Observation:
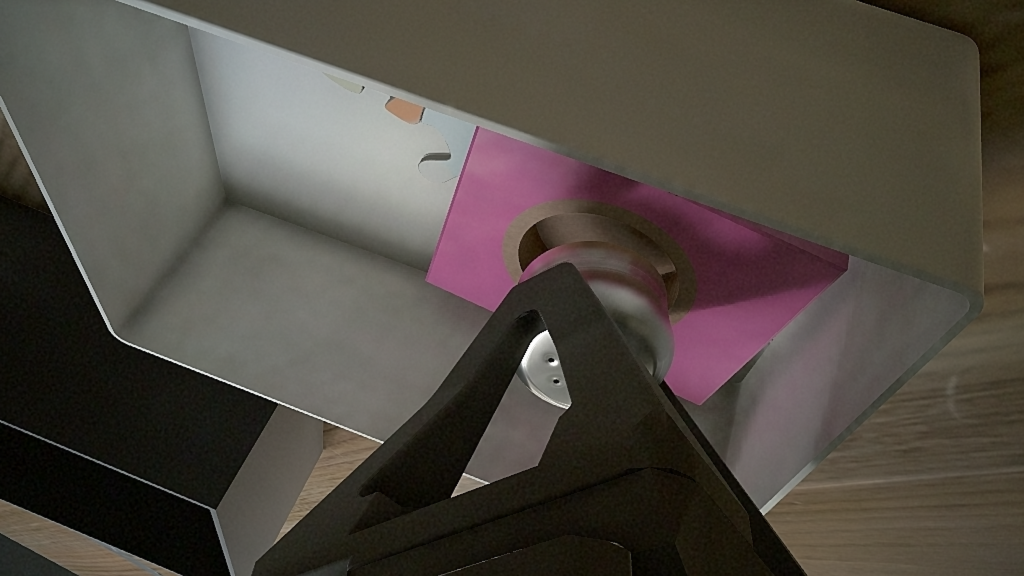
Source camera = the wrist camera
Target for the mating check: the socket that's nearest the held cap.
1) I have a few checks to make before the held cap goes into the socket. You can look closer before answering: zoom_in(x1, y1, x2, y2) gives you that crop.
zoom_in(460, 90, 800, 430)
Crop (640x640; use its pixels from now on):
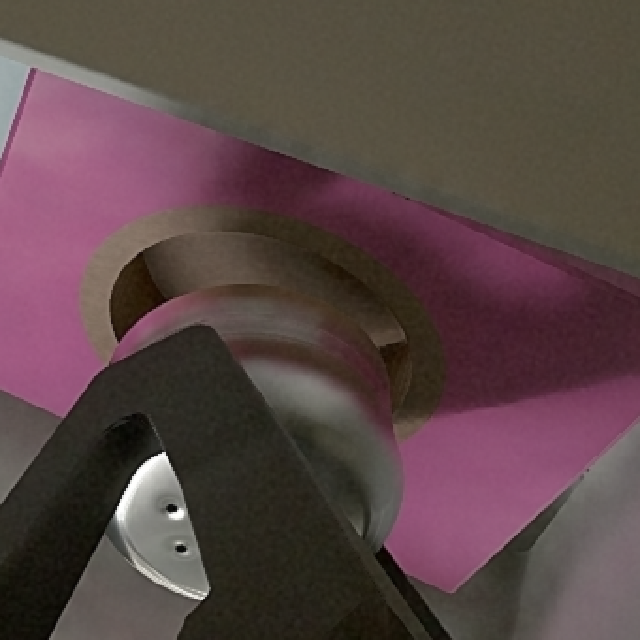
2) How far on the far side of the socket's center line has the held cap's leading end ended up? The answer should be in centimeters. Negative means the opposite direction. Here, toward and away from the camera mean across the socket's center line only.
0.17
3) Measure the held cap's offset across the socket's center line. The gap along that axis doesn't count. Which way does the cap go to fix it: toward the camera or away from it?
Toward the camera, 1.7 mm.
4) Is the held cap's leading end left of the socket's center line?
no
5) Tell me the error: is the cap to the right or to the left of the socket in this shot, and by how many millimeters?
To the right, 0.9 millimeters
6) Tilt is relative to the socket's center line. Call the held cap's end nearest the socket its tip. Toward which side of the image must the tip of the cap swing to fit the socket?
Right
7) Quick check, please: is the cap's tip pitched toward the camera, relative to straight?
No
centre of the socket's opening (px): (256, 344)
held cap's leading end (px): (245, 397)
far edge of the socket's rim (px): (226, 430)
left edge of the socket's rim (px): (110, 294)
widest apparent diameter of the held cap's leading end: 285 px
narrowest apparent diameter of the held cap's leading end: 215 px
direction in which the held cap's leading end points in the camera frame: [0.08, -0.64, 0.77]
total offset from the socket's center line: 0.19 cm
